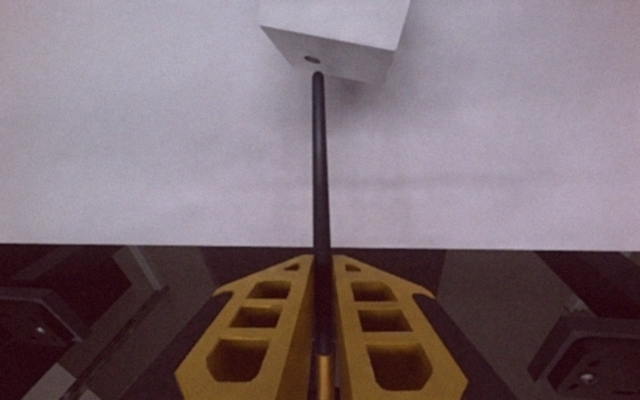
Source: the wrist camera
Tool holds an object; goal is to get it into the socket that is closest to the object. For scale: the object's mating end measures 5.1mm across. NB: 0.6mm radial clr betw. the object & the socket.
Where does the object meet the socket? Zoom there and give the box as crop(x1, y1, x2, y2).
crop(240, 50, 350, 160)
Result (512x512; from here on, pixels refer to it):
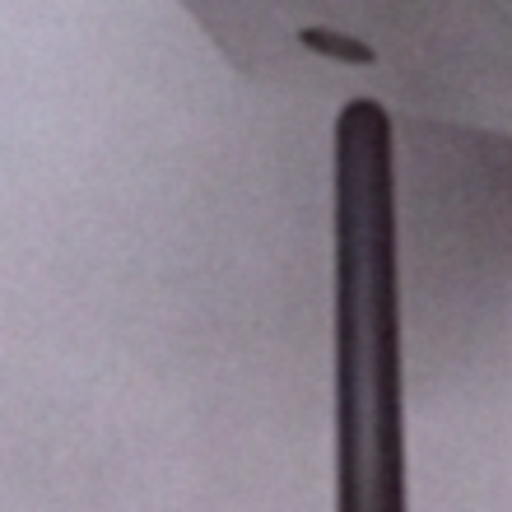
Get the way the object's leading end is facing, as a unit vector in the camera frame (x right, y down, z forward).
[-0.03, -0.99, -0.11]
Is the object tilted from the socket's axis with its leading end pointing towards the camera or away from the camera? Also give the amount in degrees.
8° away
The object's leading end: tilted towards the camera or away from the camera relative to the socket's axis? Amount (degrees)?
8° away
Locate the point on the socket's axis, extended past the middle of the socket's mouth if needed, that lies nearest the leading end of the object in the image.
(327, 91)
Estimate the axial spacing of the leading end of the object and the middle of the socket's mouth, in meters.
0.003
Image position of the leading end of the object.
(362, 101)
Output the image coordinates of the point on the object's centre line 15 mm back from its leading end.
(367, 300)
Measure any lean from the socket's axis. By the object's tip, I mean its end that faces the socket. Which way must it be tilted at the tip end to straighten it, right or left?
right
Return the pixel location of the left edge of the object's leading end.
(335, 100)
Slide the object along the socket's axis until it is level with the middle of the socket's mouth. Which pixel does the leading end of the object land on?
(372, 57)
